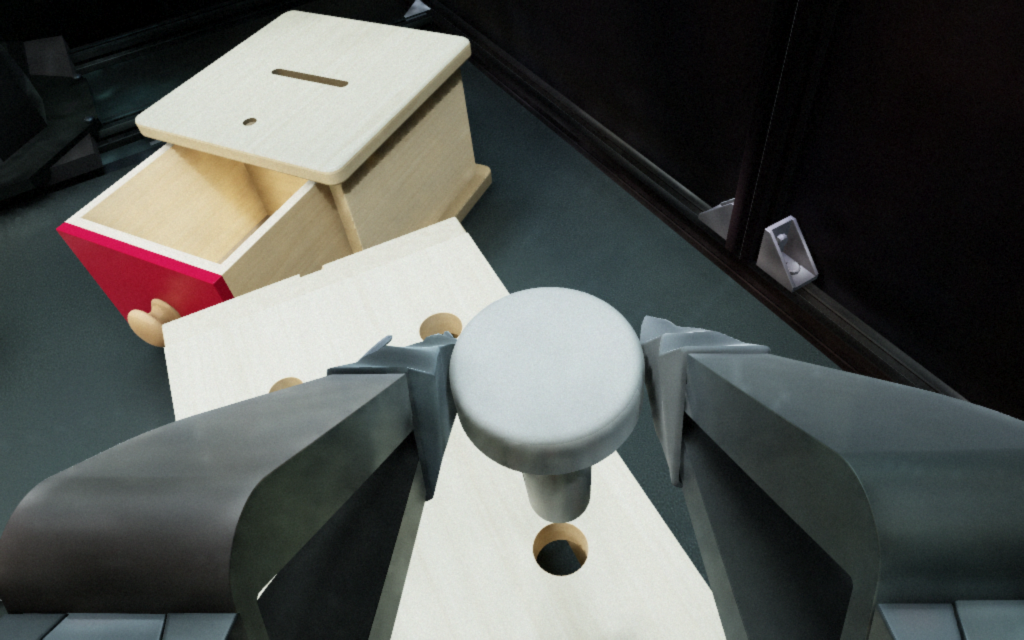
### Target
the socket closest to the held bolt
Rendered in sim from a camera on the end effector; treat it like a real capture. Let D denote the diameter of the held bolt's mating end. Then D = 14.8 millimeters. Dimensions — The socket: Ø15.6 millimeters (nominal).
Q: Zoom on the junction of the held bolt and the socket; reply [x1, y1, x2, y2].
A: [390, 280, 750, 640]
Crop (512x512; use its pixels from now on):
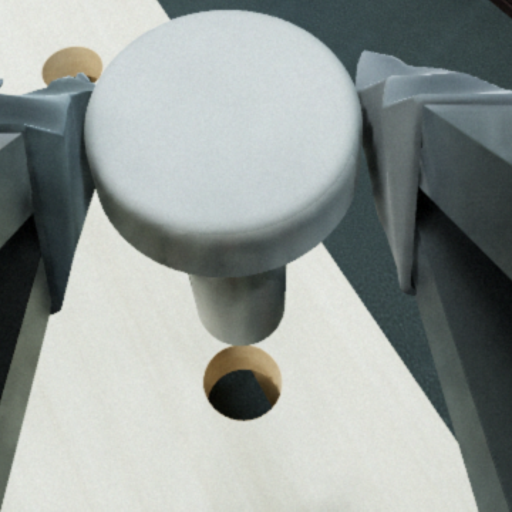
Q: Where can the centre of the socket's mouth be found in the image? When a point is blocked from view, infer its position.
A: [242, 381]
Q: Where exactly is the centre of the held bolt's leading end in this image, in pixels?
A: [240, 304]
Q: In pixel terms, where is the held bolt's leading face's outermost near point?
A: [244, 347]
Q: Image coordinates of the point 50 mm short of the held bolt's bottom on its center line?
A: [223, 133]
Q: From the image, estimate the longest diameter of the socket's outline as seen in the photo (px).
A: 78 px
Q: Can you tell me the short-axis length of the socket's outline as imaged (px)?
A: 75 px
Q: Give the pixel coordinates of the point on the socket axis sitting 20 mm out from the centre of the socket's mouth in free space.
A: [238, 336]
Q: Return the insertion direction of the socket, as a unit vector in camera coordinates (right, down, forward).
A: [0.09, 0.66, 0.75]
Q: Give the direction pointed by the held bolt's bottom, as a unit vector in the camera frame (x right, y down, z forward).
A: [0.10, 0.62, 0.78]
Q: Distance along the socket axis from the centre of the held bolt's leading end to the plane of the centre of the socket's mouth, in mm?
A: 42.1 mm
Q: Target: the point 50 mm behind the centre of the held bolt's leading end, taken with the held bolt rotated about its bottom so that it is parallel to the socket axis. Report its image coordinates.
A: [226, 116]
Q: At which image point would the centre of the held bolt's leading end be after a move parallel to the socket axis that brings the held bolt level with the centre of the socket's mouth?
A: [248, 405]
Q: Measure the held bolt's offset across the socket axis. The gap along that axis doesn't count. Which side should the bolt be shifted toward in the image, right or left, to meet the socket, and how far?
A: Left, 0.8 mm
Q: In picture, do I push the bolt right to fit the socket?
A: No
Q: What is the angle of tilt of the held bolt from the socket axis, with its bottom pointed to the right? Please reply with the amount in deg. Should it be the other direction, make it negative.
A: +1
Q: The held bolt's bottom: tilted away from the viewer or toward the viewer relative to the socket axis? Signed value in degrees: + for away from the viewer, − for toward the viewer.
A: +3
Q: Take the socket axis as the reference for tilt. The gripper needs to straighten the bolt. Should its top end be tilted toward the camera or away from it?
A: away
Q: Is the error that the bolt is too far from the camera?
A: No
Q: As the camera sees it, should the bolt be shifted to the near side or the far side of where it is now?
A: the far side
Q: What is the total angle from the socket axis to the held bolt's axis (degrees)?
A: 3°
